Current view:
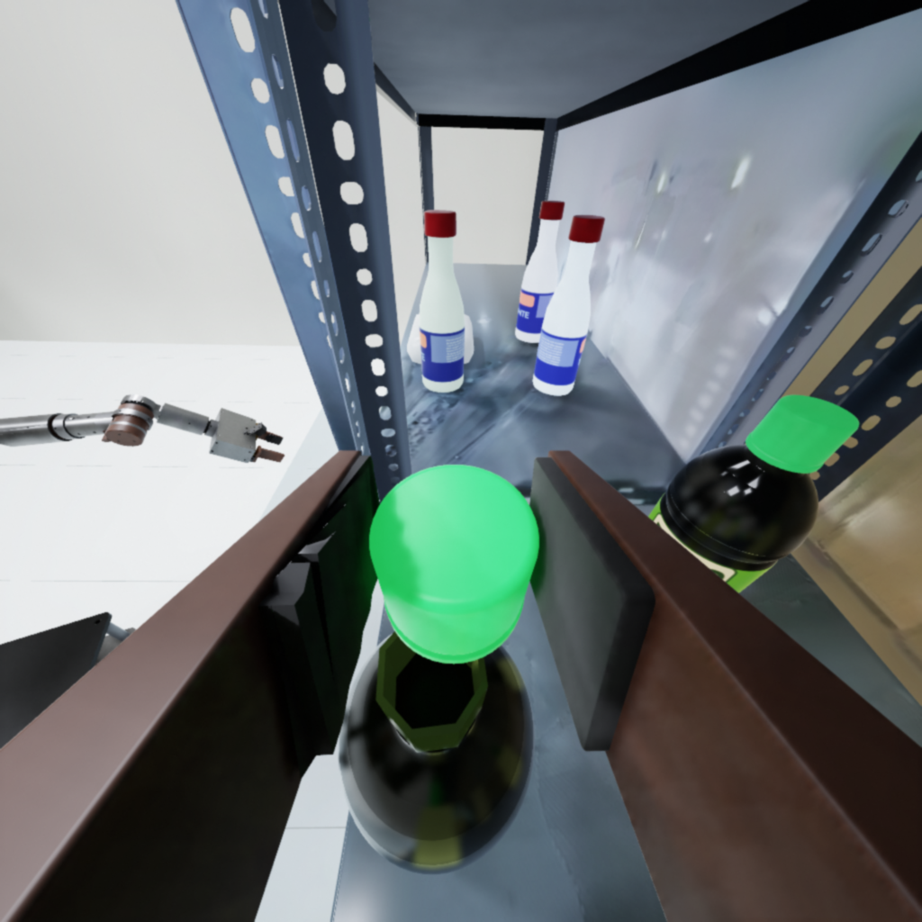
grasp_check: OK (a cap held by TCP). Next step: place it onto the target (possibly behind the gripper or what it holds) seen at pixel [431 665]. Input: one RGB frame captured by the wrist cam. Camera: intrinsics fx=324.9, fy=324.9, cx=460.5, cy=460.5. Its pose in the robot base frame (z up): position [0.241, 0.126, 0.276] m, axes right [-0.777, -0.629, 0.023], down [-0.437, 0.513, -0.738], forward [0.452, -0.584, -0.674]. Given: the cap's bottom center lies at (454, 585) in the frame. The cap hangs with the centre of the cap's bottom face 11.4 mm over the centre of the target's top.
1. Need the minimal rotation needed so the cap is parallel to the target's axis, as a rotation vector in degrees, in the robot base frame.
[3, 2, 0]
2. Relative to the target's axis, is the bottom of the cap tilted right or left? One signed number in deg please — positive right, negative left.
1
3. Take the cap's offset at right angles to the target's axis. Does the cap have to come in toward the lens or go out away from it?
in
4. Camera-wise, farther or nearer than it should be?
Farther
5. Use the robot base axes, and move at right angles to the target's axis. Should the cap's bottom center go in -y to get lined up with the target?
No
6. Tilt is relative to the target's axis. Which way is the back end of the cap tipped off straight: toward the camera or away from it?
The back end is tipped toward the camera.
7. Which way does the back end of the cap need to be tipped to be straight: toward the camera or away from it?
The back end needs to be tipped away from the camera.
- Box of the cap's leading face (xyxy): [385, 527, 522, 664]
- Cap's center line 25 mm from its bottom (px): (454, 522)
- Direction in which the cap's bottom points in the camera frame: [-0.02, 0.70, 0.72]
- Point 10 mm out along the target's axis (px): (429, 649)
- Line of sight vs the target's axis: 16 degrees
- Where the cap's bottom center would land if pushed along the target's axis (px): (453, 607)
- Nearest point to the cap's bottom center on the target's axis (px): (429, 647)
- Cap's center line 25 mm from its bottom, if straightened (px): (455, 515)
